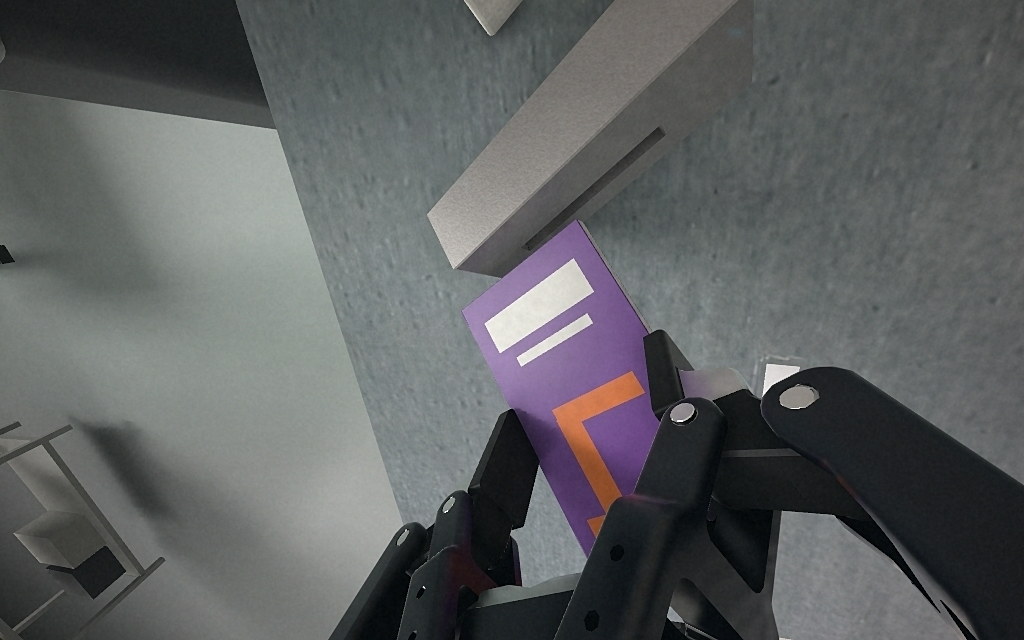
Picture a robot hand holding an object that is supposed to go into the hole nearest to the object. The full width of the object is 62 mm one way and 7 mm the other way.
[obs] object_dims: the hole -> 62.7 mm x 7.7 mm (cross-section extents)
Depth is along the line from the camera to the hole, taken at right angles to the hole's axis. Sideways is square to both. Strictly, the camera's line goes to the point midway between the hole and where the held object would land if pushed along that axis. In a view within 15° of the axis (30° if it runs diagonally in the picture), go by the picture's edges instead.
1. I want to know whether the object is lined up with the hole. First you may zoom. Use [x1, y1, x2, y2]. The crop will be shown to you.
[250, 40, 780, 570]
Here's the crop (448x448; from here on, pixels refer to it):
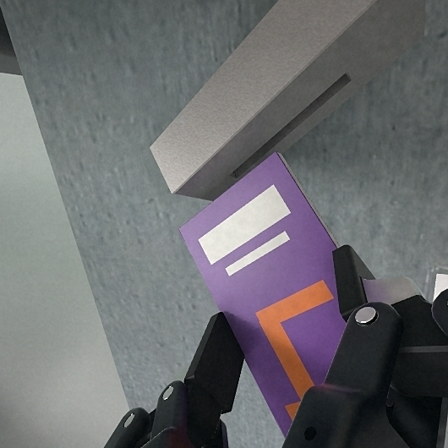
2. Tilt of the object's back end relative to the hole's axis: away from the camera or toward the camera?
away
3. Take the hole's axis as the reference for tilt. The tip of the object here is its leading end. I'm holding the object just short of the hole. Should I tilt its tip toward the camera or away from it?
Away from the camera.
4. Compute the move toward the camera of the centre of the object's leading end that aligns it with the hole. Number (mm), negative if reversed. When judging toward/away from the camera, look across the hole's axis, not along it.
+4.4
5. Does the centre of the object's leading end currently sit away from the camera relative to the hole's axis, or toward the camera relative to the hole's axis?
away
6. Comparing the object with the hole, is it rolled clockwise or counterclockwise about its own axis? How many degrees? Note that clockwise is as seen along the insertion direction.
0 degrees
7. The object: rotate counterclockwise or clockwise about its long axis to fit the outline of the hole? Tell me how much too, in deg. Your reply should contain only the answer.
0 degrees
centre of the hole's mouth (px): [284, 132]
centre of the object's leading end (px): [225, 194]
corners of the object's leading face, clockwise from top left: [177, 229], [275, 150], [281, 153], [186, 228]
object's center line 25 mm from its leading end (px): [251, 240]
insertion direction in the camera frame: [-0.44, -0.85, 0.30]
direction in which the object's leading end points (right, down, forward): [-0.47, -0.86, 0.21]
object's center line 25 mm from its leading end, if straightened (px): [250, 239]
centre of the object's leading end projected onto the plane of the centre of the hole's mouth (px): [218, 181]
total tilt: 6 degrees
